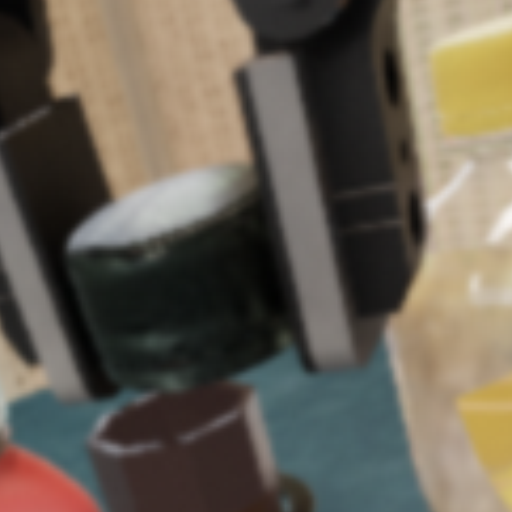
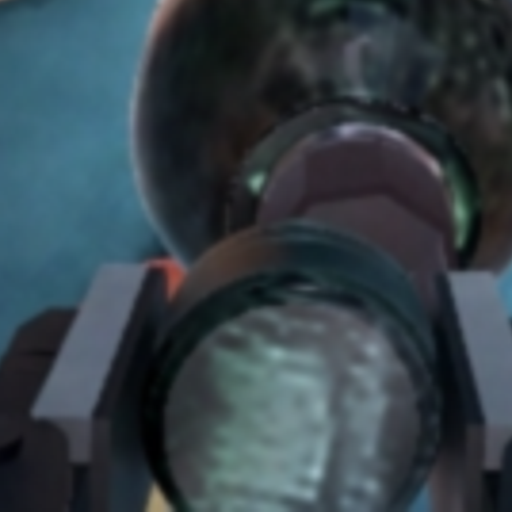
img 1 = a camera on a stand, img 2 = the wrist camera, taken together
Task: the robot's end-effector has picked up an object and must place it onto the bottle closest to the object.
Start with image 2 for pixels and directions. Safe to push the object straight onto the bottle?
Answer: Not yet. Tilt the object's back end 7 degrees farther from the camera, pivoting on its leading end. Shift the object 7.3 mm right and 3.8 mm closer to the camera. Then push it straight on.
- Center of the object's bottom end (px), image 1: [211, 337]
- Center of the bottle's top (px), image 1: [169, 414]
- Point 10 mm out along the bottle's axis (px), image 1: [148, 345]
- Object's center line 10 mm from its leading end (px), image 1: [189, 268]
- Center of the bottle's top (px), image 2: [360, 280]
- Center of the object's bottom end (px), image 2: [295, 350]
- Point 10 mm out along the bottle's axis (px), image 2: [363, 322]
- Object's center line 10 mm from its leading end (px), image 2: [294, 388]
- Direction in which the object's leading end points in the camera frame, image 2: [-0.05, -0.10, 0.99]
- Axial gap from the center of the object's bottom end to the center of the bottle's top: 8.3 mm
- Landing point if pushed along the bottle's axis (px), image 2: [296, 314]
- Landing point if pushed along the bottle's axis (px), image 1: [227, 395]
